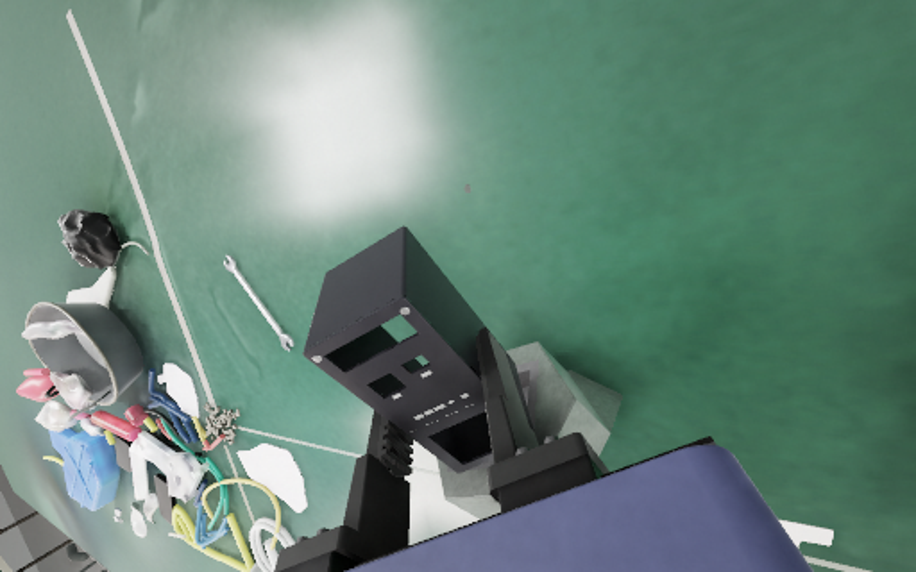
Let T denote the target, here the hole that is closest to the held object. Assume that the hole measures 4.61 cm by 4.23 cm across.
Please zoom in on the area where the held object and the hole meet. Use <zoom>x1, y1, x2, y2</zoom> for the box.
<zoom>210, 132, 650, 572</zoom>
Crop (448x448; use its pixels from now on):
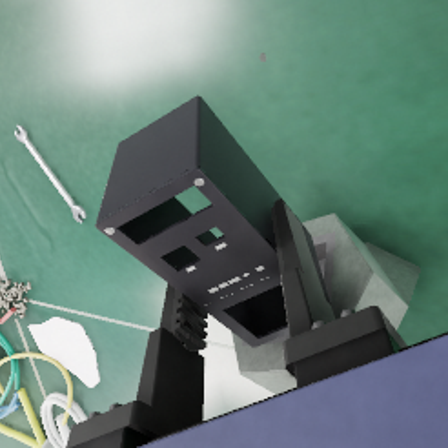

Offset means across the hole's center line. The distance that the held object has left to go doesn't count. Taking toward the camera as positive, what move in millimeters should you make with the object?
-18.3 mm

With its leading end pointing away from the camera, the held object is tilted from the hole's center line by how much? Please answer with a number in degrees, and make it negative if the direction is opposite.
7.2

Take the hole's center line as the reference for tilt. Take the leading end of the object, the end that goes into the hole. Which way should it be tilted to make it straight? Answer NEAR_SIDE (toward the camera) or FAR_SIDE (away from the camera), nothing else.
NEAR_SIDE

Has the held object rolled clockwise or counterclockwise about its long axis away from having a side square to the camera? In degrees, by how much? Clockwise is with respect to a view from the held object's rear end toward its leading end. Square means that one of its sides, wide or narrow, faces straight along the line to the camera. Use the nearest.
Clockwise, 29.0°

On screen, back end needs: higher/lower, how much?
Lower, 4.6°

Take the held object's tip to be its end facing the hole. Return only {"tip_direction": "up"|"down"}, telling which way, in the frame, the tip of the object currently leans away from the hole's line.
{"tip_direction": "down"}

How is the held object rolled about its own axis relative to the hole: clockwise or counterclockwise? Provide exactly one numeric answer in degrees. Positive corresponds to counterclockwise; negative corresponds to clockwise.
19.1

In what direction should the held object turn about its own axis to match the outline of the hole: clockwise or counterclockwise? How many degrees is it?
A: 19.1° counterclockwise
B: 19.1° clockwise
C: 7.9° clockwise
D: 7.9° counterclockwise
B
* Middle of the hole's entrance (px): (289, 287)
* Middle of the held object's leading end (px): (284, 288)
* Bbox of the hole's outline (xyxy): [250, 242, 326, 335]
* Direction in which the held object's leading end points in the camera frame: [0.51, 0.65, 0.56]
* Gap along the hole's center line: 19.4 mm
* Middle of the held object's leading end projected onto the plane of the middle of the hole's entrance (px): (308, 307)
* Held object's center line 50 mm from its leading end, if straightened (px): (212, 232)
